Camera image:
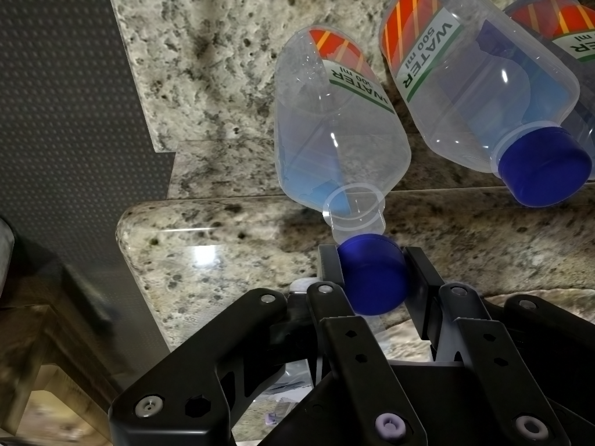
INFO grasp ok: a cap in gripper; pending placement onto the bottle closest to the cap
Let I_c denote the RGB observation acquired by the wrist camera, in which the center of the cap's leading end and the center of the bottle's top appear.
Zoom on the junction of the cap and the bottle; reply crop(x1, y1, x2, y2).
crop(280, 200, 450, 370)
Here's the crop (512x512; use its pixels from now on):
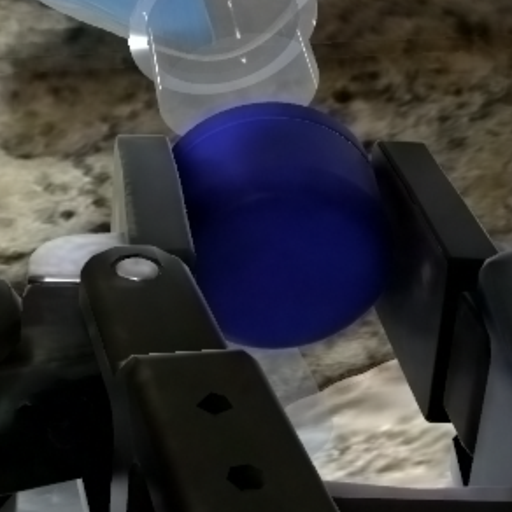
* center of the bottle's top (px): x=238, y=91
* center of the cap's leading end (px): x=262, y=190
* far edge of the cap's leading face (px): x=283, y=271
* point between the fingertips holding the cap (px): x=261, y=200
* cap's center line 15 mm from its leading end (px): x=277, y=257
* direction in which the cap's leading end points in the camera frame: [0.02, -0.50, 0.86]
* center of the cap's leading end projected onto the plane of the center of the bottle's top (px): x=237, y=91
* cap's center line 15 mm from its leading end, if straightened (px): x=285, y=279

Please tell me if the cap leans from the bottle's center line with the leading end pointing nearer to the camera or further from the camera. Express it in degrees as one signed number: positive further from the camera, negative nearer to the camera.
18

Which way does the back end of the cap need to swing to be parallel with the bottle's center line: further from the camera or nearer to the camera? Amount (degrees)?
further, 18°

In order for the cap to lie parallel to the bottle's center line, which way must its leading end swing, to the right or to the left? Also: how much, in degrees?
left, 1°

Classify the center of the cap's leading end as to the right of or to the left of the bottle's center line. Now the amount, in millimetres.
left, 0.1 mm
